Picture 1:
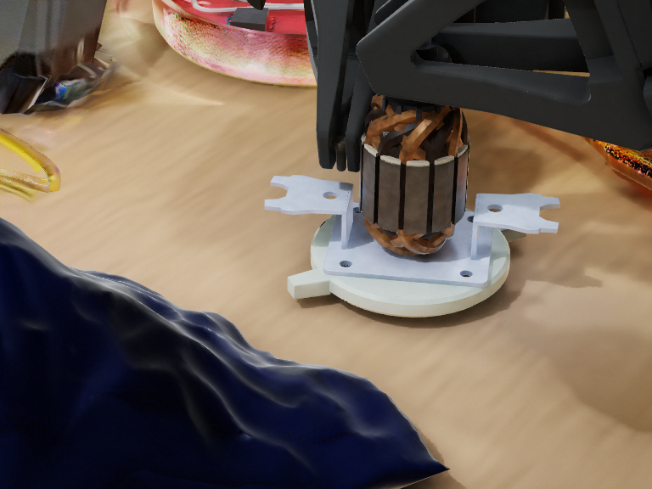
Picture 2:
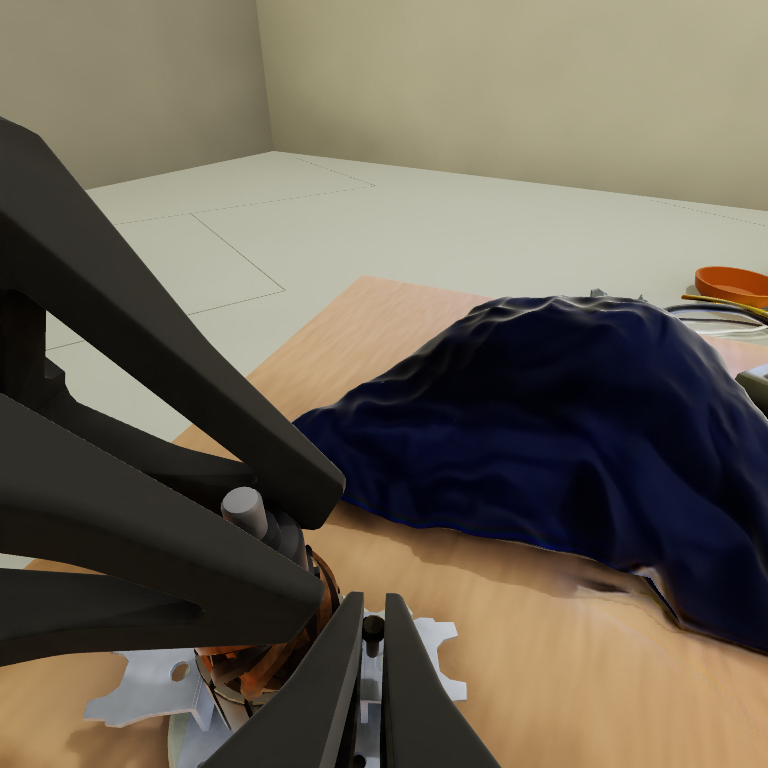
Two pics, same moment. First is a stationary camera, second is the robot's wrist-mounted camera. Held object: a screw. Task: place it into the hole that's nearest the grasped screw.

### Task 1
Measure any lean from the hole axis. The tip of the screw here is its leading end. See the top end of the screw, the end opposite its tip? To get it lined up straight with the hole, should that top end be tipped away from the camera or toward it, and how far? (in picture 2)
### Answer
Toward the camera, 6 degrees.

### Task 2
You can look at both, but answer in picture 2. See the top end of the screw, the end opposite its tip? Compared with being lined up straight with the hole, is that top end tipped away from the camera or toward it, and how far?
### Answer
Away from the camera, 6 degrees.

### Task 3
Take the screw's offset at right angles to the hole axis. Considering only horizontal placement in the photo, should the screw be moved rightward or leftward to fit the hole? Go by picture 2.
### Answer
It should be moved rightward.

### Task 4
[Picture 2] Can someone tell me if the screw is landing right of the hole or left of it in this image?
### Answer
It's landing left of it.

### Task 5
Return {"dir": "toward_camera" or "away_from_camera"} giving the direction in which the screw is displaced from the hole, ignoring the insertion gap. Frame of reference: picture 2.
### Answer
{"dir": "toward_camera"}
